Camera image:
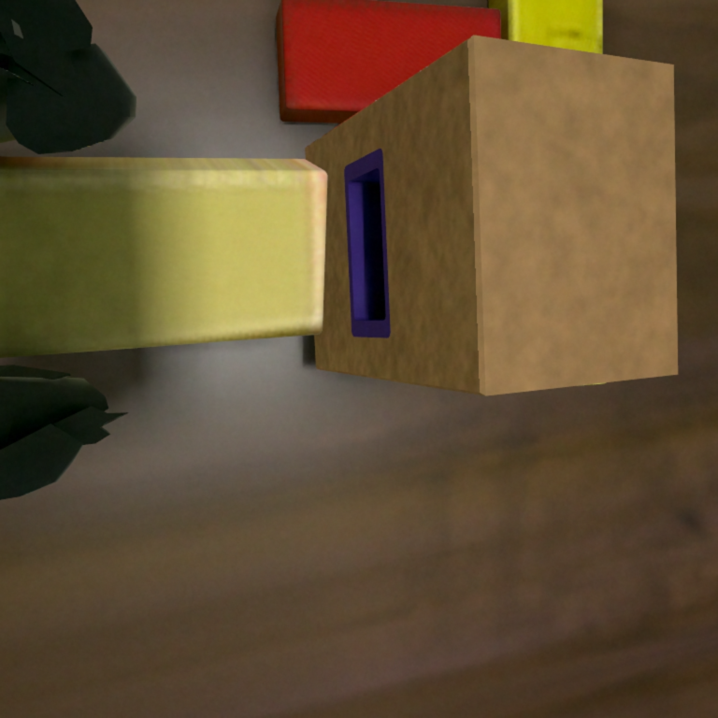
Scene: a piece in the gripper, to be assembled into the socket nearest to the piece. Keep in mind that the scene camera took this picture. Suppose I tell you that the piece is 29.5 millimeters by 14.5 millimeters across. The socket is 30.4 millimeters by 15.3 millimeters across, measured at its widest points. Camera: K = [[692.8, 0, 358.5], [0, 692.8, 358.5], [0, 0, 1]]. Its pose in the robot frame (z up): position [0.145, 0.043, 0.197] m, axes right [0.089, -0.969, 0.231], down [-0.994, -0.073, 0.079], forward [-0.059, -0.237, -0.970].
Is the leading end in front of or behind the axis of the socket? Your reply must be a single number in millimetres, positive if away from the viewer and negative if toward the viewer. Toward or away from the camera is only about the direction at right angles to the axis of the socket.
-12
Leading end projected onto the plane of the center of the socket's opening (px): [393, 246]
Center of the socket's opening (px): [366, 248]

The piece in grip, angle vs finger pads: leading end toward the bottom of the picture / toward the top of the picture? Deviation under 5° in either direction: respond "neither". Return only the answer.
neither

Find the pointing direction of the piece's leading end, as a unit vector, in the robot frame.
[0.15, -0.99, -0.09]

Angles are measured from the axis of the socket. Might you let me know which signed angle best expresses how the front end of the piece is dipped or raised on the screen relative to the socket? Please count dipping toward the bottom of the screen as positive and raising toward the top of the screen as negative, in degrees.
-2°

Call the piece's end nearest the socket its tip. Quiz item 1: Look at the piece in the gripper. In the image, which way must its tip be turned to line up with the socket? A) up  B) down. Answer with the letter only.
B

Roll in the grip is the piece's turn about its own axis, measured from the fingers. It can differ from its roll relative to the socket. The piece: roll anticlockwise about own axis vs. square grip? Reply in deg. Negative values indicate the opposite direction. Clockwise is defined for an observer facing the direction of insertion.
-18

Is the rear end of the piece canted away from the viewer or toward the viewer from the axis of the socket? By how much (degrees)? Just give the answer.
6° away

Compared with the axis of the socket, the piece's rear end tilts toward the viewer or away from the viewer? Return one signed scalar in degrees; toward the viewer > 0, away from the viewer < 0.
-6

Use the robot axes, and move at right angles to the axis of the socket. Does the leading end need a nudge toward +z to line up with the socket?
No
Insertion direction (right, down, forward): [0.91, -0.07, 0.42]
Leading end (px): [315, 246]

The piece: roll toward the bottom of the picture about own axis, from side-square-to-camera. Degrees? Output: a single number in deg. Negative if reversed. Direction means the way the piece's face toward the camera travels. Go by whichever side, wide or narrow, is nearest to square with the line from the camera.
+15
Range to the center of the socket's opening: 14.7 cm

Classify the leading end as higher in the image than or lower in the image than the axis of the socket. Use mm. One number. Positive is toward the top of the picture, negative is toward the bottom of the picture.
0

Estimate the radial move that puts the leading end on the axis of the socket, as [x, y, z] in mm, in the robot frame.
[0.3, 2.5, -12.1]
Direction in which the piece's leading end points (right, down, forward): [0.95, -0.08, 0.31]
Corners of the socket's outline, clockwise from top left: [347, 181], [379, 166], [385, 320], [354, 320]

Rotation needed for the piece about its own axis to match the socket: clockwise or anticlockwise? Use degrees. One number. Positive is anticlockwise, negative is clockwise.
+20

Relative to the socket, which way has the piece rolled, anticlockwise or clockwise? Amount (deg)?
20° clockwise
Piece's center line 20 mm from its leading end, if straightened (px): [206, 247]
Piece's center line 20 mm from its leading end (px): [204, 250]
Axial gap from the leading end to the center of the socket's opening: 16 mm
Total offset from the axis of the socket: 12 mm
